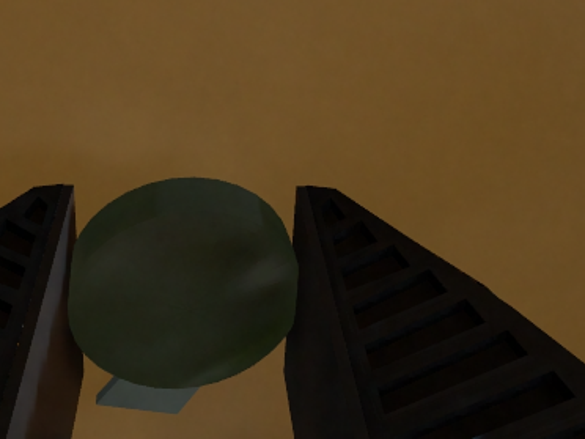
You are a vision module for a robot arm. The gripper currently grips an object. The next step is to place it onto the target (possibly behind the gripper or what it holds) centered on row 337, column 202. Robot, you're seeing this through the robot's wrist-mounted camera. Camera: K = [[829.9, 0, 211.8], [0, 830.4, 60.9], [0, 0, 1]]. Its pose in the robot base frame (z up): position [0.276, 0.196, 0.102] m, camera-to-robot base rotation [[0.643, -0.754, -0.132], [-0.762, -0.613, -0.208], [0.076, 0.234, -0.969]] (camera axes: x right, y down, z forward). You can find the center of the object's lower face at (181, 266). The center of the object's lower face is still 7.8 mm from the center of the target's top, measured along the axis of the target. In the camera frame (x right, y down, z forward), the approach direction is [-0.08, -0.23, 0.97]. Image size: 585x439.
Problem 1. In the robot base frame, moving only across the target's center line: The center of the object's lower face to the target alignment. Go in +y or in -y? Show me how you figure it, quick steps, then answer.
Move right ≈ 1.6 mm, along [0.71, -0.71, 0.00]
Move away from the camera ≈ 14.5 mm, along [-0.71, -0.71, 0.00]
y: 1.6 × -0.71 + 14.5 × -0.71 = -11.4 mm
Final answer: -y

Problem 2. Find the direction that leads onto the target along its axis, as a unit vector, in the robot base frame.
[0.00, 0.00, -1.00]

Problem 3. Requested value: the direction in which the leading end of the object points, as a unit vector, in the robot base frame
[0.15, 0.21, -0.96]

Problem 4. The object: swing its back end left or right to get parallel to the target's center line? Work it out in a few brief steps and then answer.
Leading end at (181, 266)
10 mm back along its center line: (191, 330)
If it were straight, that would be at (185, 311)
The difference has a component of 4.1 px right
At about 9.51 px/mm, that's 4.1 / 9.51 = 0.4 mm
Its back end leans asin(0.4 / 10) = 2° that way, so its leading end points left
Final answer: left

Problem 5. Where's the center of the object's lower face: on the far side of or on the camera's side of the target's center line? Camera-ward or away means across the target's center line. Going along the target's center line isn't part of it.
camera's side

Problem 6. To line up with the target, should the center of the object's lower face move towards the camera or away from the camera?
away

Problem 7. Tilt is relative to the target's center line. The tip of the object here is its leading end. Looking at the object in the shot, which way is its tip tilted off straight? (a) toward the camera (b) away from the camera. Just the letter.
a

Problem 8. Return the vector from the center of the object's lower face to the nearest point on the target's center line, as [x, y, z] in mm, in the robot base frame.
[-9.1, -11.5, 0.0]
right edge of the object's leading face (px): (290, 250)
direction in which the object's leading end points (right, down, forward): [-0.14, -0.47, 0.87]
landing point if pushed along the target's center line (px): (178, 236)
